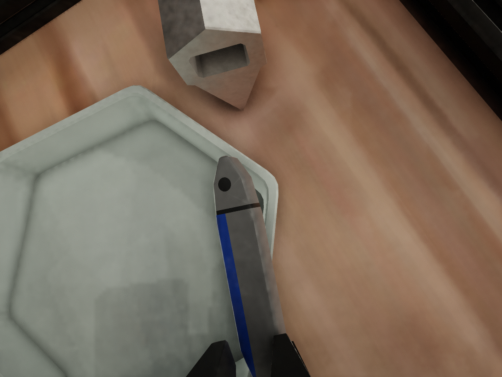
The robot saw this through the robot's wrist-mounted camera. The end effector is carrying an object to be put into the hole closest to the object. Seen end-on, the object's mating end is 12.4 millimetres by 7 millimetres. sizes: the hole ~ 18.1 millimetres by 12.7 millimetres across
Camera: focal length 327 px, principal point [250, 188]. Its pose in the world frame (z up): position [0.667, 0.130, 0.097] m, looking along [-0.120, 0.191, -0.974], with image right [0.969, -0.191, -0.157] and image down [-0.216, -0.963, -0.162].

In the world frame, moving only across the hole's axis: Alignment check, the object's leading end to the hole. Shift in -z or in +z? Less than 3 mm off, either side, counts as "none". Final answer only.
-z
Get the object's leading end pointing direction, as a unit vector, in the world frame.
[0.02, 0.99, 0.12]
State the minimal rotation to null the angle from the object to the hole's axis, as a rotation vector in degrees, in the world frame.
[-7, 0, 1]
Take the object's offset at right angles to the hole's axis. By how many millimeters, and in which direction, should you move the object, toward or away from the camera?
3.4 mm away from the camera
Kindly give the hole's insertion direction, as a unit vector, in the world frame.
[0.00, 1.00, 0.00]
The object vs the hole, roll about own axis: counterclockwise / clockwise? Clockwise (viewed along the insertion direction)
Counterclockwise
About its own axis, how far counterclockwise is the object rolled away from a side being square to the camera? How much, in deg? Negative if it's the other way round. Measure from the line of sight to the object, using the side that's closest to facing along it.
24
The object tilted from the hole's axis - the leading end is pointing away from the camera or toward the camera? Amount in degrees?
7 degrees toward
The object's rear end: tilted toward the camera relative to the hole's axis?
No
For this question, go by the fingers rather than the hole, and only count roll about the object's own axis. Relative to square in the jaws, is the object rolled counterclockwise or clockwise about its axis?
Counterclockwise
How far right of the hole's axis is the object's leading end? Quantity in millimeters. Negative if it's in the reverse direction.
-3.3
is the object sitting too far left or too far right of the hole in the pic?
too far left
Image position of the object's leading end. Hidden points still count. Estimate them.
[227, 156]
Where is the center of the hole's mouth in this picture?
[220, 61]
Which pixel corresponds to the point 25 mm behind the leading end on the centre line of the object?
[244, 242]
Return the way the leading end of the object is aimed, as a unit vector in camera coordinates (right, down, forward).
[-0.19, -0.98, 0.07]
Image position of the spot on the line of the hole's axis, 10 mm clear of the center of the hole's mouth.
[226, 90]
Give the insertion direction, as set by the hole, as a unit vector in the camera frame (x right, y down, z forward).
[-0.19, -0.96, 0.19]
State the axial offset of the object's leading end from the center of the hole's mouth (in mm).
32.6
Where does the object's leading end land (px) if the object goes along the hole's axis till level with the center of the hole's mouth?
[208, 57]
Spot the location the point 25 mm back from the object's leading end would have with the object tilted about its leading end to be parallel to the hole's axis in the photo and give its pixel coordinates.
[243, 242]
